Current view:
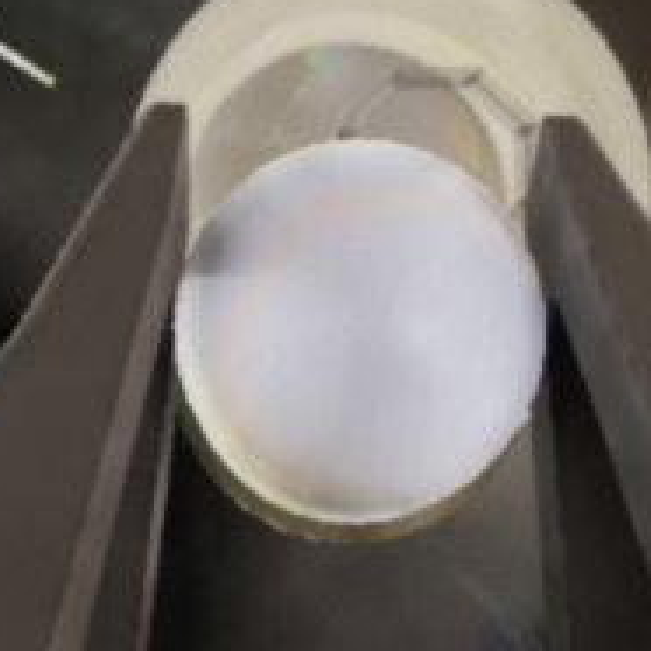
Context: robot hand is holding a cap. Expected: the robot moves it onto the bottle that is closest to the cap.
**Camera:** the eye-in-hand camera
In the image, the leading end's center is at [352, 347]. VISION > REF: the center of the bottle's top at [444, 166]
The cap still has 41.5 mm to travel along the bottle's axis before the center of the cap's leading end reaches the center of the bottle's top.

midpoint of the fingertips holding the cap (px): [362, 154]
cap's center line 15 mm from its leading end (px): [360, 322]
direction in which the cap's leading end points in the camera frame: [-0.07, 0.37, 0.92]
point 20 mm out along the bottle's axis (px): [463, 159]
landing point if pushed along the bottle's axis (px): [336, 320]
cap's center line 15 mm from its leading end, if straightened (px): [360, 362]
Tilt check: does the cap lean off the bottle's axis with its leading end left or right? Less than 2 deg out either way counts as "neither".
neither
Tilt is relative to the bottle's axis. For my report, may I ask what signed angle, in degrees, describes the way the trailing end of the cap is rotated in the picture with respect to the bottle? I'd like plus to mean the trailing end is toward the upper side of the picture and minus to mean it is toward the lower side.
+11.8°
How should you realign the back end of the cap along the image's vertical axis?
Tilt it down
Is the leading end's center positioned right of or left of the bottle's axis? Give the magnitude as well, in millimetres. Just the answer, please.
left, 12.7 mm
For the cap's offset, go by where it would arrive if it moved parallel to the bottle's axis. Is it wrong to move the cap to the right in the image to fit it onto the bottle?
No
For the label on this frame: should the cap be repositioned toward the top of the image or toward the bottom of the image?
Top
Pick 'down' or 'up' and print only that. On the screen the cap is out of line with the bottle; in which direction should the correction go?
up
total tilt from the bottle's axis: 11.8 deg
